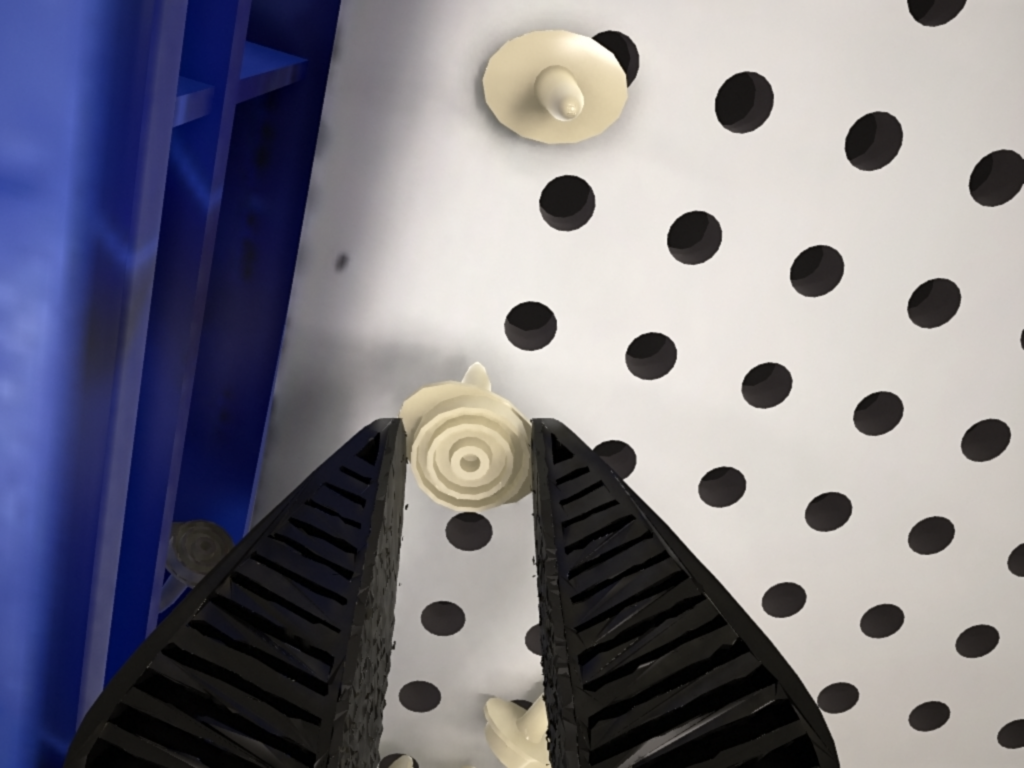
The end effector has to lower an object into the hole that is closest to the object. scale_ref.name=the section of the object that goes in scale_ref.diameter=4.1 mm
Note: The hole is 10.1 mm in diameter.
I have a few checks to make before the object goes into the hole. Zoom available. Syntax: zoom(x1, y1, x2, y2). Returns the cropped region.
zoom(380, 290, 620, 530)
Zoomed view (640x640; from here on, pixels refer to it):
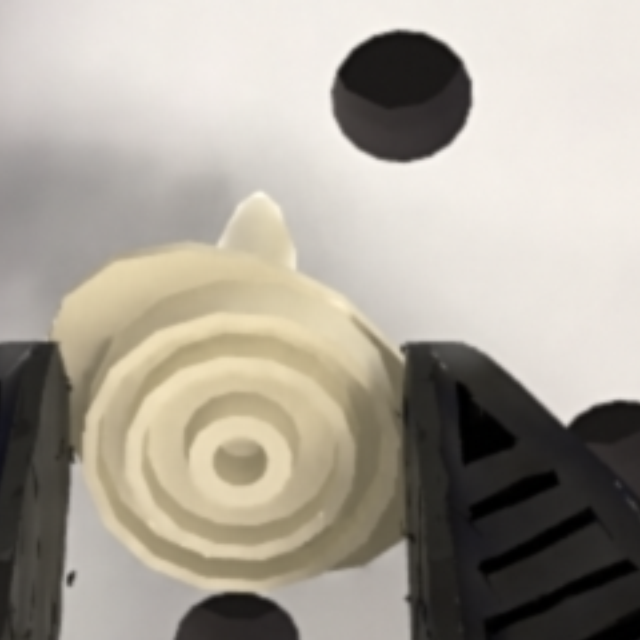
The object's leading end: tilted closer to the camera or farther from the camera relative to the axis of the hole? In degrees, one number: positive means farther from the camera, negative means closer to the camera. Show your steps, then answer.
If it were straight, the object would be seen about 23° from end-on
It's seen about 22° from end-on
Its tail end leans 23 - 22 = 1° closer to the camera, so its leading end points farther from the camera
So: 1
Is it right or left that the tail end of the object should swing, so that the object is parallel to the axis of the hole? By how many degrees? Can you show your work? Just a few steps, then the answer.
Leading end at [260, 190]
30 mm back along its center line: [245, 387]
If it were straight, that would be at [249, 398]
The difference has a component of 3.1 px left
At about 17.73 px/mm, that's 3.1 / 17.73 = 0.2 mm
Its tail end leans asin(0.2 / 30) = 0° that way
So: 0°
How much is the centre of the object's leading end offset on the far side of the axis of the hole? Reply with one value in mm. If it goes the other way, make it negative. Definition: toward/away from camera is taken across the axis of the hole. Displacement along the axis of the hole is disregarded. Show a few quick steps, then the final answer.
Leading end at [260, 190], hole at [402, 97]
Gap along the axis ≈ 9.0 mm
Pushed straight in, it lands at [262, 142]
Its miss has a component of 41.8 px farther from the camera
Scale that way ≈ 12.91 px/mm
Offset = 41.8 / 12.91 = 3.2 mm
So: 3.2
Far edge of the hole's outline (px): [402, 163]
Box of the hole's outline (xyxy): [331, 29, 472, 162]
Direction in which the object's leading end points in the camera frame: [-0.01, -0.40, 0.92]
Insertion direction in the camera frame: [-0.02, -0.42, 0.91]
